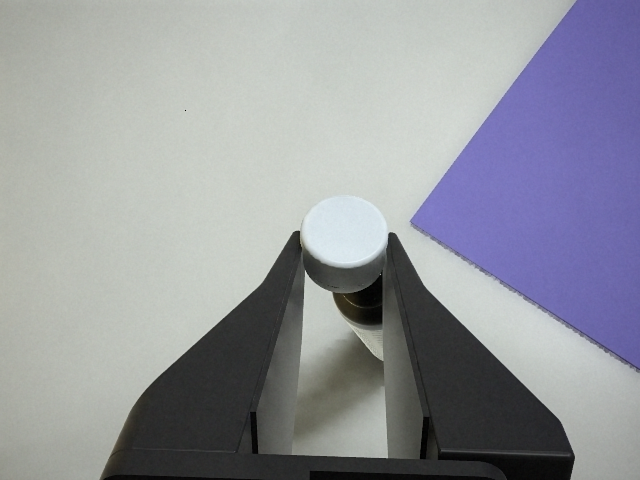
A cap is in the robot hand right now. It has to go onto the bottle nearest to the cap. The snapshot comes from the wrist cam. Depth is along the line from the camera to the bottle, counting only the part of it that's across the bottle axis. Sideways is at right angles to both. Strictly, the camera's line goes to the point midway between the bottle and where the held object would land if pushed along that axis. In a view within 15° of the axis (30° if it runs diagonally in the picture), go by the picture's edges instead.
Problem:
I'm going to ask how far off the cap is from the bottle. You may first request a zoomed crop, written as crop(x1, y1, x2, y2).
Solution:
crop(290, 190, 430, 330)
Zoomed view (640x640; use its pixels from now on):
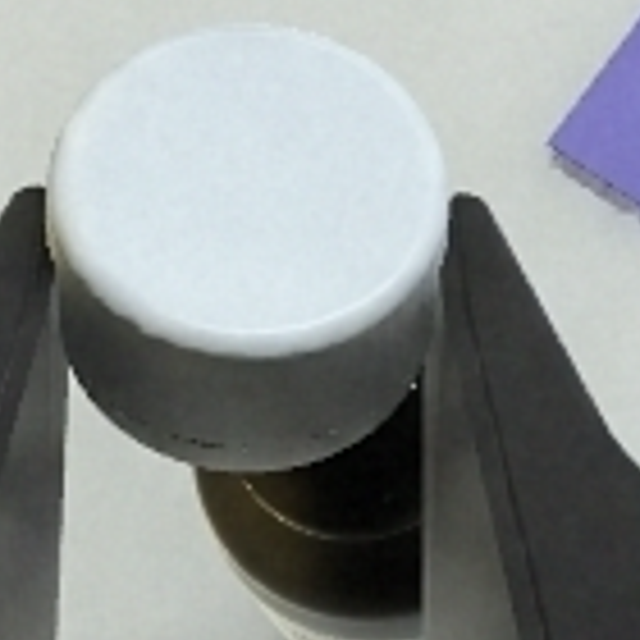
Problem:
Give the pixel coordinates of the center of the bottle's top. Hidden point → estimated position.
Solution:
(344, 390)
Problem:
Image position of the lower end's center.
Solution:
(244, 309)
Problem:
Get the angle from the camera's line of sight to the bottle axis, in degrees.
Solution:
21
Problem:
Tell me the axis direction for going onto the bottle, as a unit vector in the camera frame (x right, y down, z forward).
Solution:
[0.24, 0.36, 0.90]
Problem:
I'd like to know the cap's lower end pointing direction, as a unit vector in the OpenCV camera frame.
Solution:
[0.02, 0.54, 0.84]
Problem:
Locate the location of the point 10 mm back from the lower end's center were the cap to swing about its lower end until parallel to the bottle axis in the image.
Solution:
(205, 247)
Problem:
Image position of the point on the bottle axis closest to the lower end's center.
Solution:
(302, 318)
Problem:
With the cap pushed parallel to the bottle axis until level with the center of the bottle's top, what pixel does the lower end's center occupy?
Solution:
(290, 382)
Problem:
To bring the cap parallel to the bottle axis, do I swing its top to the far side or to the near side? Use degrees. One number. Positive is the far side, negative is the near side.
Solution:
-4
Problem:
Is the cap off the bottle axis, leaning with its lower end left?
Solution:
Yes
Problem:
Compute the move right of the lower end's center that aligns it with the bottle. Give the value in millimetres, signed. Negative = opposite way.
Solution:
2.5
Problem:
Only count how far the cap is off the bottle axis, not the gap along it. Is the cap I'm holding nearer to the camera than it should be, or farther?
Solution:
It's farther than it should be.
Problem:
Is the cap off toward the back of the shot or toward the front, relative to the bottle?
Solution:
Toward the back
